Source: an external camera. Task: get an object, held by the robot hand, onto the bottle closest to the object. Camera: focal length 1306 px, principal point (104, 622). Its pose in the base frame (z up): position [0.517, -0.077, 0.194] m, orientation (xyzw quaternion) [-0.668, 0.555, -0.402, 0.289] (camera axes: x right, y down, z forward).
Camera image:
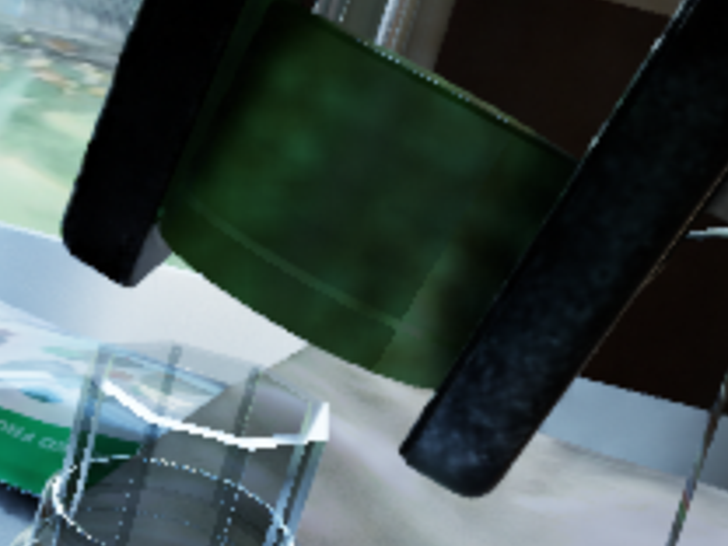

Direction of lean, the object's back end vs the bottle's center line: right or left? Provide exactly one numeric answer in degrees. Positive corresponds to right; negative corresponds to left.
12
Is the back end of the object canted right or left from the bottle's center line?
right
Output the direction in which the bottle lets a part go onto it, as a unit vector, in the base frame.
[0.00, 0.00, -1.00]
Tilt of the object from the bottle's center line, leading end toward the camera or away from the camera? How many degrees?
5 degrees toward
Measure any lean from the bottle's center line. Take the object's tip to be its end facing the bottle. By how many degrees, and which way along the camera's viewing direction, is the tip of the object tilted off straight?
5° toward the camera
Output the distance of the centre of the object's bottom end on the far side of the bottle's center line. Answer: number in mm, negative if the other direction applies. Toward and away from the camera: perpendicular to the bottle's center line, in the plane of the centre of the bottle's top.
1.8
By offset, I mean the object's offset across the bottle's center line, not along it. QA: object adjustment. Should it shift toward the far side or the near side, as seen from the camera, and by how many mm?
Near side, 1.8 mm
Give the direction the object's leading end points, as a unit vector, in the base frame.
[-0.05, 0.22, -0.97]
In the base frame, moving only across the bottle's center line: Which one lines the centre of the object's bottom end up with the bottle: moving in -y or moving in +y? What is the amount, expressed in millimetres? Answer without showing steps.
5.4 mm +y
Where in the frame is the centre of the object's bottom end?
(305, 303)
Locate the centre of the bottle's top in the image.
(210, 390)
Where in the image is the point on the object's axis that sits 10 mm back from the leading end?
(373, 181)
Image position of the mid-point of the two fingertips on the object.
(299, 326)
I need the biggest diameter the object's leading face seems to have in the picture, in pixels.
337
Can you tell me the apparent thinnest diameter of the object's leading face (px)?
61
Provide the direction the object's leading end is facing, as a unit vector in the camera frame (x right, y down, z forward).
[-0.43, 0.79, 0.44]
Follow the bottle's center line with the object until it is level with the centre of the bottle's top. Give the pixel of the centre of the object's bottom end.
(275, 400)
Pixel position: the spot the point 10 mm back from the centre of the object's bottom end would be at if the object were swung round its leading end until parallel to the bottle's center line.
(346, 172)
